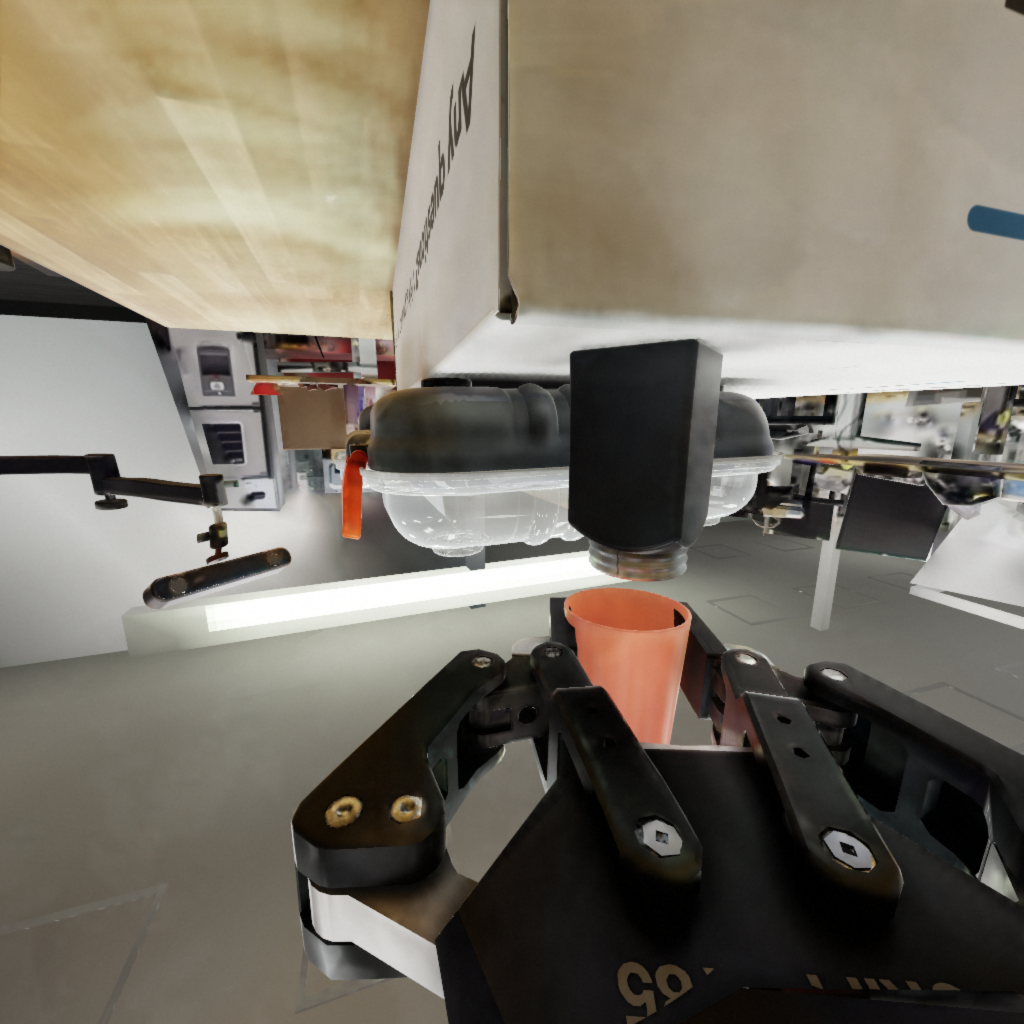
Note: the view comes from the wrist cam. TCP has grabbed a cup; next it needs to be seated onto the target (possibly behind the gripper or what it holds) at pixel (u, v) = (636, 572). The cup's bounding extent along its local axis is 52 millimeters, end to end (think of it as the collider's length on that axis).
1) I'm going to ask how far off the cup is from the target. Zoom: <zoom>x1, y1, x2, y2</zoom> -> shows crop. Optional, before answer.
<zoom>470, 530, 720, 780</zoom>
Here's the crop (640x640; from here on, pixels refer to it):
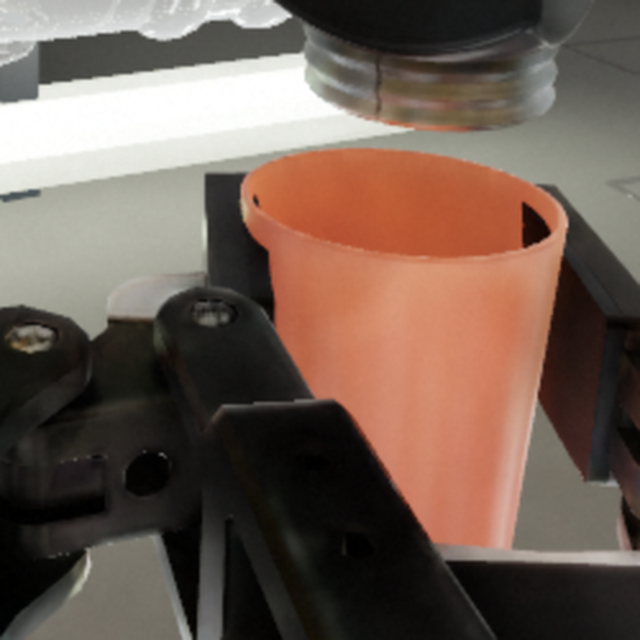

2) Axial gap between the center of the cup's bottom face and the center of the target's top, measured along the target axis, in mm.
11 mm

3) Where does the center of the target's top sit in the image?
(426, 109)

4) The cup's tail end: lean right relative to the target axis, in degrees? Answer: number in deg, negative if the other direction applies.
1

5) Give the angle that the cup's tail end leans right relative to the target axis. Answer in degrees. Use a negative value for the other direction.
1

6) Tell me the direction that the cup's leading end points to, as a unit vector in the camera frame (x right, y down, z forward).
[0.00, -0.99, -0.13]

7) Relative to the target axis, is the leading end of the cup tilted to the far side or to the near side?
Far side

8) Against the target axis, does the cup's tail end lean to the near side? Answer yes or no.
Yes

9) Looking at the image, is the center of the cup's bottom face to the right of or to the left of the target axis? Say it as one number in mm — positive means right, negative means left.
-3

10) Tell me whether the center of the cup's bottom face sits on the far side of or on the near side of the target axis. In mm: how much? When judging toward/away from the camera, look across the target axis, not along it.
2 mm to the near side

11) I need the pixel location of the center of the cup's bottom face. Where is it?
(399, 193)

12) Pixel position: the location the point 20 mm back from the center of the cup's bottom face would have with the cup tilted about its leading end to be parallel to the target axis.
(391, 334)
